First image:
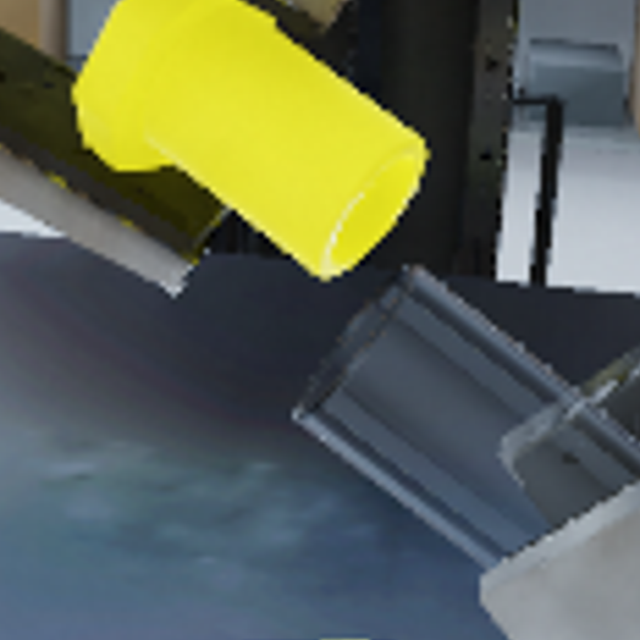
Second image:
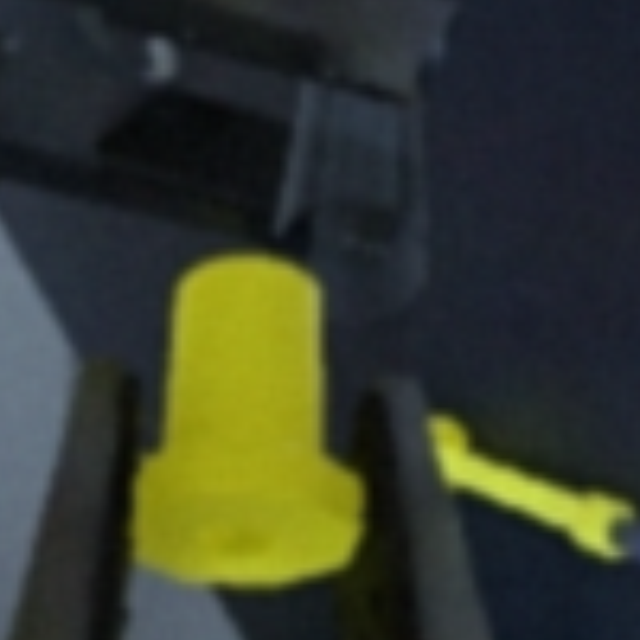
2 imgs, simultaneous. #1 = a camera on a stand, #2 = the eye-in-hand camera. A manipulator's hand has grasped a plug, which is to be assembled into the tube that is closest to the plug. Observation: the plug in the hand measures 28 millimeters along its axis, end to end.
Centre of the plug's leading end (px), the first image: (374, 211)
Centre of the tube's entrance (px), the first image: (352, 339)
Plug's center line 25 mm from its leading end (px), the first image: (183, 64)
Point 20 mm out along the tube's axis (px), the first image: (187, 213)
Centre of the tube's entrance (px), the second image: (350, 269)
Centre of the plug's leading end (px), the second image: (248, 294)
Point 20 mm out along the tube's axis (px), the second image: (342, 382)
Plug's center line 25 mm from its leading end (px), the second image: (240, 509)
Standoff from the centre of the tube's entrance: 6.0 mm
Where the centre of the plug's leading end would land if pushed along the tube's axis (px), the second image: (254, 263)
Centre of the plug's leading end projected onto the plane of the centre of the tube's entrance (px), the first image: (424, 250)

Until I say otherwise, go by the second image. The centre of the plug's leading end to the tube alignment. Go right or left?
Right

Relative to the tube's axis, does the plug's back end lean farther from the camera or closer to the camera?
Farther

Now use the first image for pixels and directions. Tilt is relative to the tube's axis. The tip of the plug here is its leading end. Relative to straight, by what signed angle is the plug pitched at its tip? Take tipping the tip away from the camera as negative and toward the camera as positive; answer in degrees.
+22°

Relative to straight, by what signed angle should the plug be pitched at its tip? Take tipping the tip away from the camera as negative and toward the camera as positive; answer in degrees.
-22°

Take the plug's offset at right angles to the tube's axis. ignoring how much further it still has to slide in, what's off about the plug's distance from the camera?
it's too close

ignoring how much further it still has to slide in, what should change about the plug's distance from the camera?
make it farther
